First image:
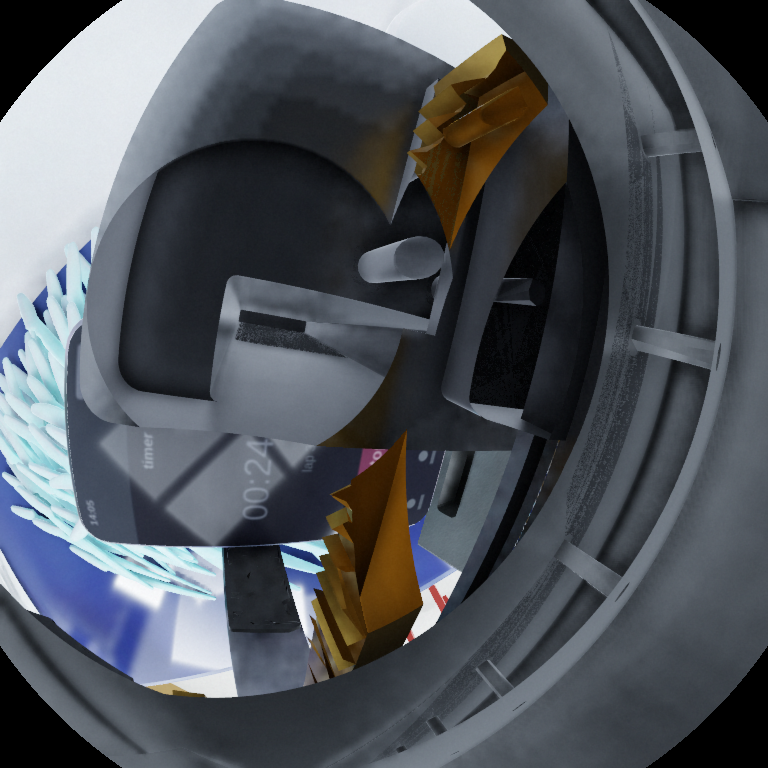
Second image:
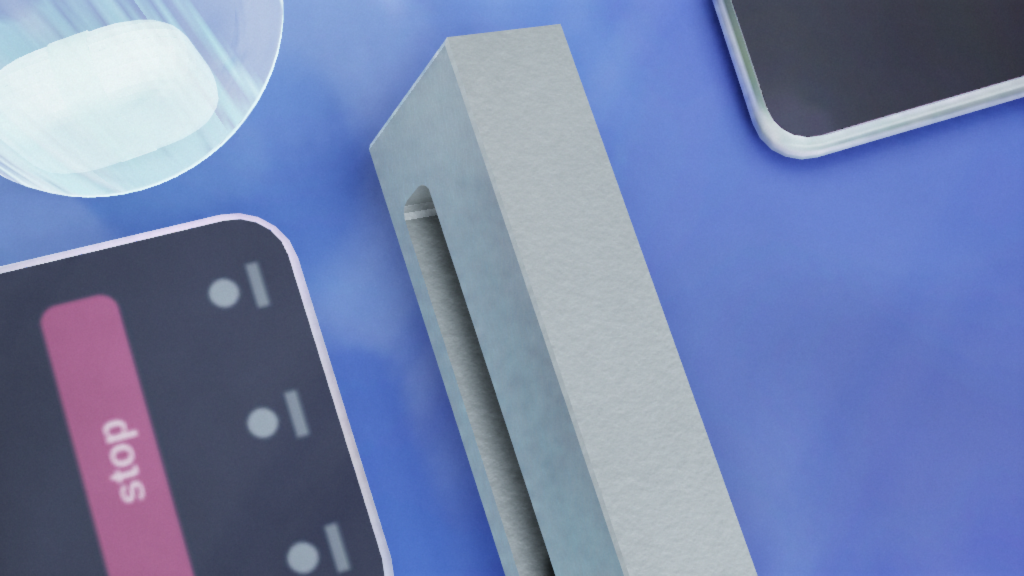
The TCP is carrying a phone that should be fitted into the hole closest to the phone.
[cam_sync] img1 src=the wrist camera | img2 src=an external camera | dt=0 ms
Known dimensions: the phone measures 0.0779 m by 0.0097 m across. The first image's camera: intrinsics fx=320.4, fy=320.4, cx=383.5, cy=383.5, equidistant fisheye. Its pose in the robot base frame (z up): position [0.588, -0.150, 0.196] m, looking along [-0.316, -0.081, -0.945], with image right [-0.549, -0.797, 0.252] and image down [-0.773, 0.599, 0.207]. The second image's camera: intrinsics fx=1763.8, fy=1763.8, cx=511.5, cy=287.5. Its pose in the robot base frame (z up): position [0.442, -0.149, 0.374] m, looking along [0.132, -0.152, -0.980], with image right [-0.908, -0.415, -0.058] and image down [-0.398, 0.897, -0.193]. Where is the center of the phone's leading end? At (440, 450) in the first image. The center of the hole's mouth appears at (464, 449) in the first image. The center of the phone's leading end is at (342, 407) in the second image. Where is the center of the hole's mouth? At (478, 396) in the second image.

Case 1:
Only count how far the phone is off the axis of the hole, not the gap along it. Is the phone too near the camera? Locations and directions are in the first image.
Yes
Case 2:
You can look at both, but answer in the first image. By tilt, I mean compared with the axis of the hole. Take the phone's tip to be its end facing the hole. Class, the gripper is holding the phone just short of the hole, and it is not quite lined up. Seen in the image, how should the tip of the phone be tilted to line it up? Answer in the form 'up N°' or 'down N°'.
up 5°
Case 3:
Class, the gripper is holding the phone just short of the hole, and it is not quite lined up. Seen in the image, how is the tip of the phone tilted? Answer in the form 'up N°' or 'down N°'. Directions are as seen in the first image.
down 5°
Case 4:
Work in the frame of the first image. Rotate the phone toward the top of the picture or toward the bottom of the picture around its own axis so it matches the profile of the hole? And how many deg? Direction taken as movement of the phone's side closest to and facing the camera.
0°
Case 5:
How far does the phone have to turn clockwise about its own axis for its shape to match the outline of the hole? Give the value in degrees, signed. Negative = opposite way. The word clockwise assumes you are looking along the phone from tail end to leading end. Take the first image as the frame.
0
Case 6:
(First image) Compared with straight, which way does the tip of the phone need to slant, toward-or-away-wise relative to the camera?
Away from the camera
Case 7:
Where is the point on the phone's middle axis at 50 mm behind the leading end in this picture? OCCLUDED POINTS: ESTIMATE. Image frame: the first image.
(345, 453)
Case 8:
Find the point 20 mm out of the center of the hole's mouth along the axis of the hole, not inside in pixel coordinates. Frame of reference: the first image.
(443, 453)
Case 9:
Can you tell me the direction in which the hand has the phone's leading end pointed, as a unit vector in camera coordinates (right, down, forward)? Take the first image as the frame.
[0.83, 0.10, 0.55]
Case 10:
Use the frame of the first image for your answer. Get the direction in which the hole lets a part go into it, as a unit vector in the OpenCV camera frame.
[0.71, 0.07, 0.70]
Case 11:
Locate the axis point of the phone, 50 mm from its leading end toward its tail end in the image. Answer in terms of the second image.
(56, 485)
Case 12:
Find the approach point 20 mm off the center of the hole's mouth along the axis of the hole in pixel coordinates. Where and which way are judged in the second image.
(379, 419)
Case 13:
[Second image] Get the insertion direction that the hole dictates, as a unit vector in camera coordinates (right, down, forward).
[0.87, -0.17, 0.46]
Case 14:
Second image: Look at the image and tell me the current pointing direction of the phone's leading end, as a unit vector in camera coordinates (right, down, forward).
[0.93, -0.24, 0.29]
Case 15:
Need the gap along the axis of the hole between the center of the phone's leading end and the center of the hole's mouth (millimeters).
27.1 mm
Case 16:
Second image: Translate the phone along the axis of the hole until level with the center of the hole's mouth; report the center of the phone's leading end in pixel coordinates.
(478, 377)
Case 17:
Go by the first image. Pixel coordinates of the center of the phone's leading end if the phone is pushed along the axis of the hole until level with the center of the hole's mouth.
(469, 446)
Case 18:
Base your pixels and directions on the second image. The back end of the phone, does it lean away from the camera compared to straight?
Yes
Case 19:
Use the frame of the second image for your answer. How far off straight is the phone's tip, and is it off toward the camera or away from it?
11°, toward the camera
